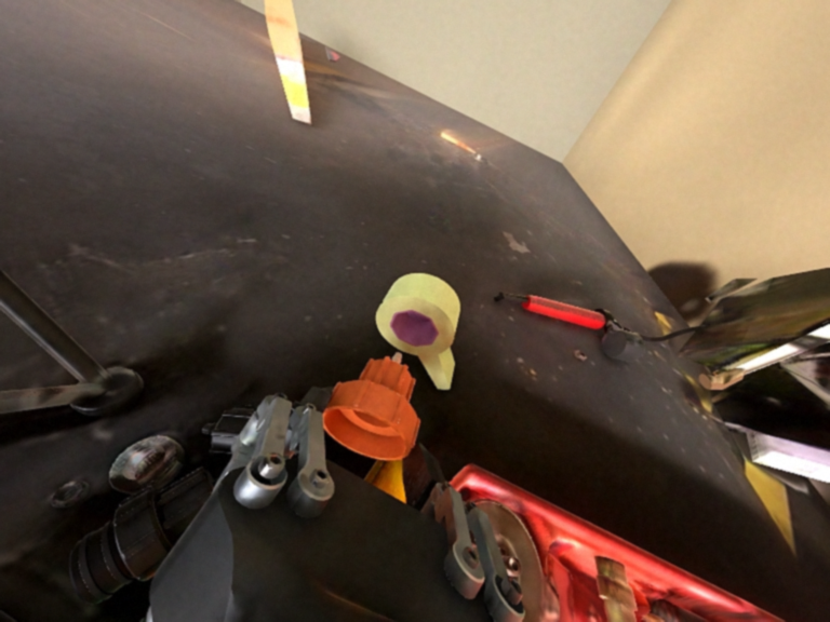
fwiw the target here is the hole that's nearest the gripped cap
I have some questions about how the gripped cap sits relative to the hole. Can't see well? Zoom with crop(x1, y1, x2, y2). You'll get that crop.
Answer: crop(310, 270, 520, 480)
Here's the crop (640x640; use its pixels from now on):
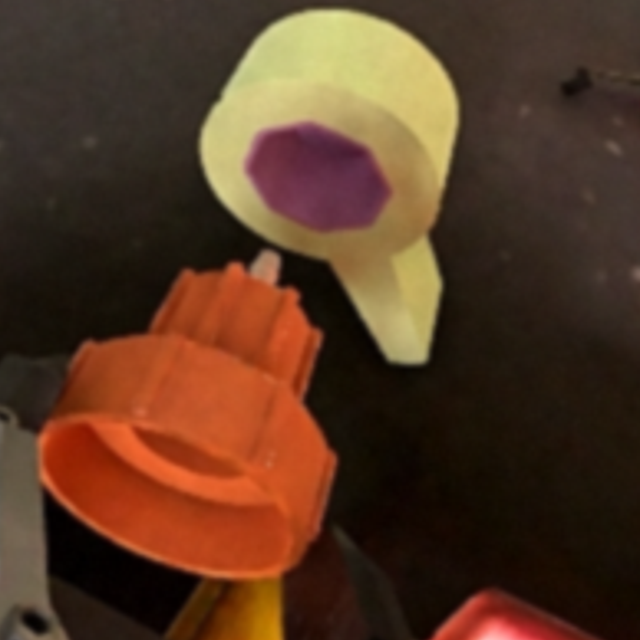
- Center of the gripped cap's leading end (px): [270, 257]
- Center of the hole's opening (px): [315, 180]
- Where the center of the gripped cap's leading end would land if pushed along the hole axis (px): [301, 185]
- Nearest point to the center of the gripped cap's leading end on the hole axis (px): [286, 253]
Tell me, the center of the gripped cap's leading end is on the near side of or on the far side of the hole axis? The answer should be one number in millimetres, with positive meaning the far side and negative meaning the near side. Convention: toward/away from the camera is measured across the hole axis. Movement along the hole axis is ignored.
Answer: 4.9
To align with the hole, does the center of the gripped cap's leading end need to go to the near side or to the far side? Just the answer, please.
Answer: Near side
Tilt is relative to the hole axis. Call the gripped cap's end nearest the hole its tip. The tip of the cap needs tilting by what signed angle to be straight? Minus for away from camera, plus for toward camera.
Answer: +4°
